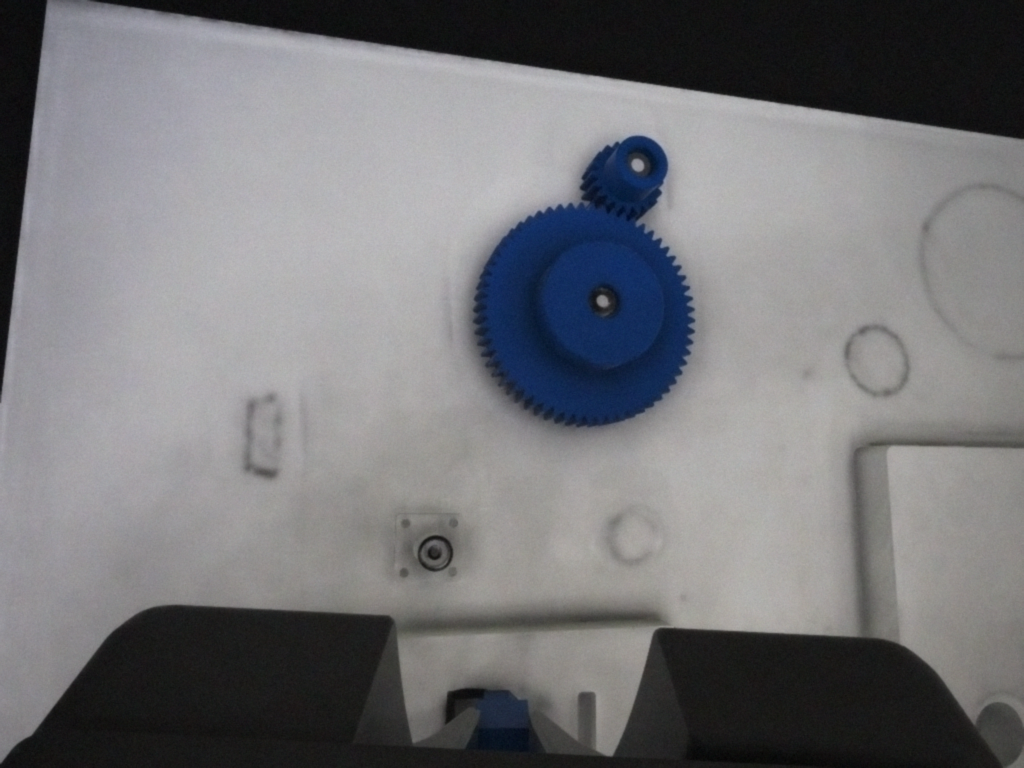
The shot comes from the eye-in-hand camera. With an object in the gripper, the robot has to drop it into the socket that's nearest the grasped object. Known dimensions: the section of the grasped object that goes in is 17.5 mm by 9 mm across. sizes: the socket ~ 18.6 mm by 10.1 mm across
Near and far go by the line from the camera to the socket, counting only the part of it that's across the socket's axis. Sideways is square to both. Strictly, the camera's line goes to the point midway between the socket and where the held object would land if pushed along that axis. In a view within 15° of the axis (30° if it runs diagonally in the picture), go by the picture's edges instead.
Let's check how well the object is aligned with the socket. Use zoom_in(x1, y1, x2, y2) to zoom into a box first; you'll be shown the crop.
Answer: zoom_in(380, 578, 570, 768)
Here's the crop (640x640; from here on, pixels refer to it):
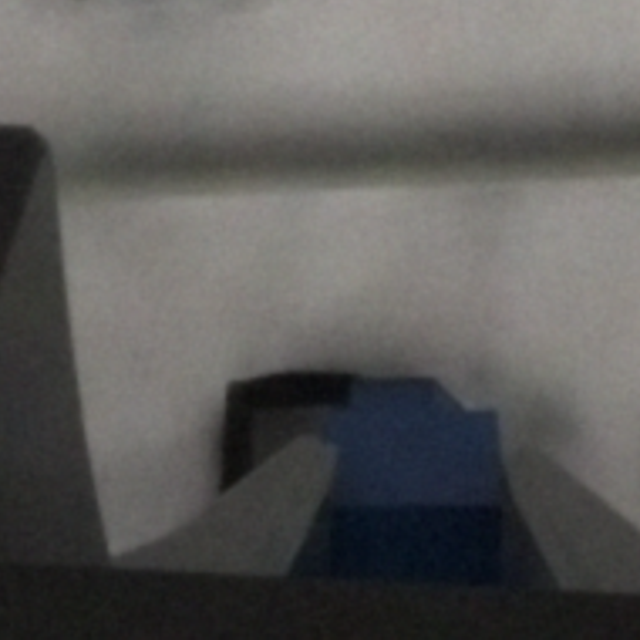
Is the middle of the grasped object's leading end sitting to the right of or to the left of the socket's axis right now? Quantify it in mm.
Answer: Right, 7.2 mm
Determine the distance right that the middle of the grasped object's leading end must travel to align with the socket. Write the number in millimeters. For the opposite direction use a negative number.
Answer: -7.2
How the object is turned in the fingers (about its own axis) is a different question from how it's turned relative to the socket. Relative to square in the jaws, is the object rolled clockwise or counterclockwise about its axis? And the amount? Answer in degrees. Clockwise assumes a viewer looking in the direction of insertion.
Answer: Counterclockwise, 3°
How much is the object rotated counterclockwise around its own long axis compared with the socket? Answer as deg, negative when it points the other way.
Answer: 1
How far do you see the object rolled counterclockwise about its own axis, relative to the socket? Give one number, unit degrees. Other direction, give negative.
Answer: 1
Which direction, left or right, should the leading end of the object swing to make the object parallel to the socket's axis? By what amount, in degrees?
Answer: Left, 13°
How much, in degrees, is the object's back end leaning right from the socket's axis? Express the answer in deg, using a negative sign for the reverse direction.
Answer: -13
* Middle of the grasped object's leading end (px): [415, 502]
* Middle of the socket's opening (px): [318, 540]
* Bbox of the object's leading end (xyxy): [351, 377, 478, 630]
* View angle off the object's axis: 23°
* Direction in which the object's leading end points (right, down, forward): [0.00, 0.07, 1.00]
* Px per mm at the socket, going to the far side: 14.0
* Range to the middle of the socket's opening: 18.5 cm
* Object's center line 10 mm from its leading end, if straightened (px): [446, 555]
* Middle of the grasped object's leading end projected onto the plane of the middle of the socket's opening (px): [407, 490]
